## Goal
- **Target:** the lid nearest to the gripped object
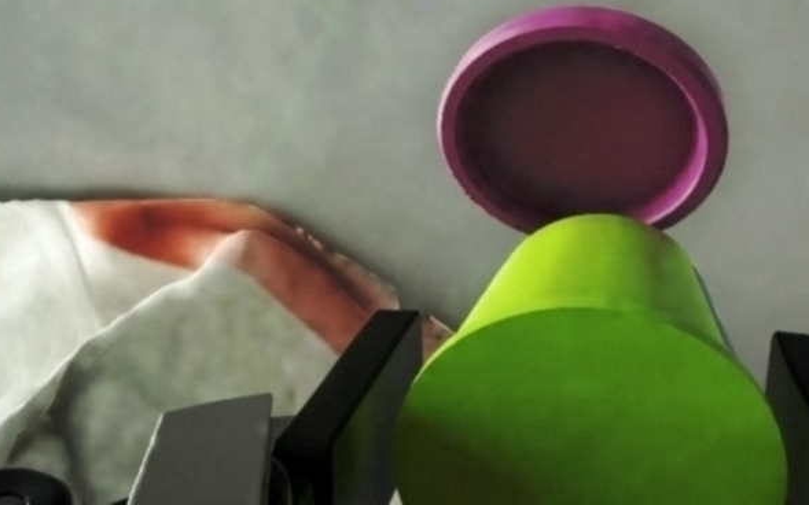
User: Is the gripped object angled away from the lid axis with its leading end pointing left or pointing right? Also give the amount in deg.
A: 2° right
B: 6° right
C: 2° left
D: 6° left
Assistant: C
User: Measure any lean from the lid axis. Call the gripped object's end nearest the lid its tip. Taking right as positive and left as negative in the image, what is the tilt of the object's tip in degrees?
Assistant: -2°
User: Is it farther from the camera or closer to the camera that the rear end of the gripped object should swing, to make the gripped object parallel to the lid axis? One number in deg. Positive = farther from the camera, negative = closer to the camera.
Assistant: 21
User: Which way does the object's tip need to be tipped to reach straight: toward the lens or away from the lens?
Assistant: Toward the lens, by 21°.
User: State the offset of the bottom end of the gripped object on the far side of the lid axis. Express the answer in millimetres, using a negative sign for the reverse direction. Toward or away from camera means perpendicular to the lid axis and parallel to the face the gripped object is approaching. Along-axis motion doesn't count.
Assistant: 25.7
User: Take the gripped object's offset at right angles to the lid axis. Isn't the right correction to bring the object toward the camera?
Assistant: Yes
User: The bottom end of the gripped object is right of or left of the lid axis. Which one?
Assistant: Right
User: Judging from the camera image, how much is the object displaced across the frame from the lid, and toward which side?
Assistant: 8.3 mm toward the right
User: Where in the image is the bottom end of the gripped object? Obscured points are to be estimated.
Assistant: [599, 302]
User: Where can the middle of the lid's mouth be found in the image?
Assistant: [576, 147]
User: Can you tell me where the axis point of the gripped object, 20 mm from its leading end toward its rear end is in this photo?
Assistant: [598, 359]
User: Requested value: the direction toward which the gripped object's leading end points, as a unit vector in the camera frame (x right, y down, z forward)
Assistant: [0.12, -0.27, 0.95]
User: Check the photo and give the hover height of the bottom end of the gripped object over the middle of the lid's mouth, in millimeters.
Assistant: 11.3
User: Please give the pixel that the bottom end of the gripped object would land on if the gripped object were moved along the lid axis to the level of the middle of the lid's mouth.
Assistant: [604, 260]
